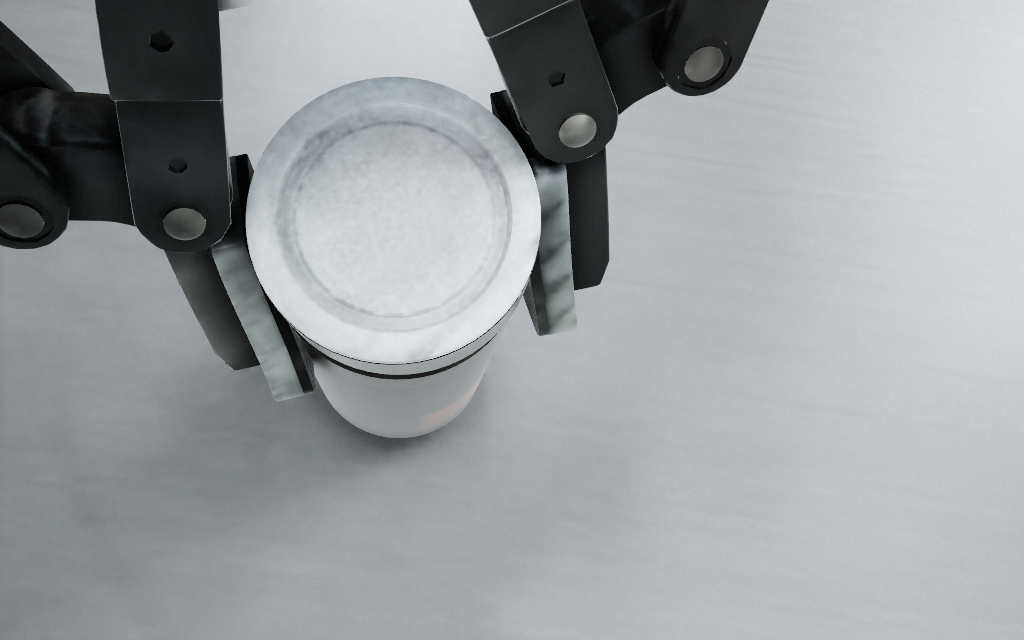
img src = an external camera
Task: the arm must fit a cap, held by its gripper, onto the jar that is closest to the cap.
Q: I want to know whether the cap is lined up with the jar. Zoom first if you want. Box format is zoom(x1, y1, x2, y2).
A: zoom(70, 0, 610, 540)
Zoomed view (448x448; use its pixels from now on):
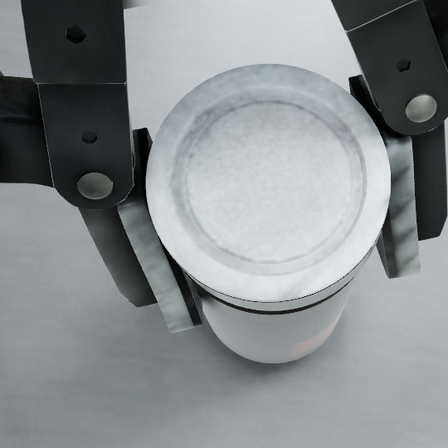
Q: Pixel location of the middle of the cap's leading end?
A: x=273, y=198
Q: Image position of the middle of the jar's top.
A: x=272, y=209
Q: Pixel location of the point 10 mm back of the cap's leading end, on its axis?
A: x=270, y=184
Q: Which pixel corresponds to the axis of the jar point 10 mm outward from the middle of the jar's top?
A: x=271, y=193
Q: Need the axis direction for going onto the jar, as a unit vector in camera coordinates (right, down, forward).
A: [-0.10, 0.21, 0.97]
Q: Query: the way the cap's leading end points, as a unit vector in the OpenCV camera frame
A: [-0.06, 0.17, 0.98]
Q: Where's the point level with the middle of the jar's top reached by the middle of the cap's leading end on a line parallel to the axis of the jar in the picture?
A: x=273, y=211
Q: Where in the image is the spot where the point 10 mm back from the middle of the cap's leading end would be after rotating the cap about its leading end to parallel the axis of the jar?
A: x=272, y=181
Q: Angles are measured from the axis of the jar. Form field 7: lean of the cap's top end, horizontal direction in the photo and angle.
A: Left, 3°
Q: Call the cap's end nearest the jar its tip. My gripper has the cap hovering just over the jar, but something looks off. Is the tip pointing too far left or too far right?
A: Too far right.
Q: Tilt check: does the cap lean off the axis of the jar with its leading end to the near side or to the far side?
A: Far side
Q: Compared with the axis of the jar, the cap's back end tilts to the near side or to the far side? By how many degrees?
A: 3° to the near side
